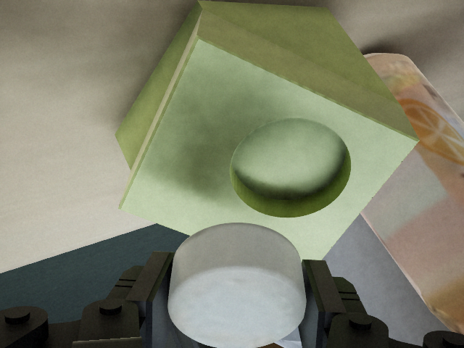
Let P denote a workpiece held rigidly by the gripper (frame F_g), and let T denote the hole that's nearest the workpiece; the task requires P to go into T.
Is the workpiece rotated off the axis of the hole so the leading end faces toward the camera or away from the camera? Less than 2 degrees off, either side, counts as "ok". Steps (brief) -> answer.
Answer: Leading end at (236, 266)
10 mm back along its center line: (236, 293)
If it were straight, that would be at (236, 291)
The difference has a component of 1.9 px away from the camera
At about 2.39 px/mm, that's 1.9 / 2.39 = 0.8 mm
Its rear end leans asin(0.8 / 10) = 5° that way, so its leading end points toward the camera
So: Toward
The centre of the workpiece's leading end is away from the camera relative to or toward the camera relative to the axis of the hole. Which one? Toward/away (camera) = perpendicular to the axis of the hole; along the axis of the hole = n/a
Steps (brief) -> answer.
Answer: Leading end at (236, 266), hole at (289, 171)
Gap along the axis ≈ 29.2 mm
Pushed straight in, it lands at (238, 206)
Its miss has a component of 33.0 px away from the camera
Scale that way ≈ 2.35 px/mm
Offset = 33.0 / 2.35 = 14.0 mm
So: Away
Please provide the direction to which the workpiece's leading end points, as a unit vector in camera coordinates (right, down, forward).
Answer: [0.00, -0.64, 0.77]
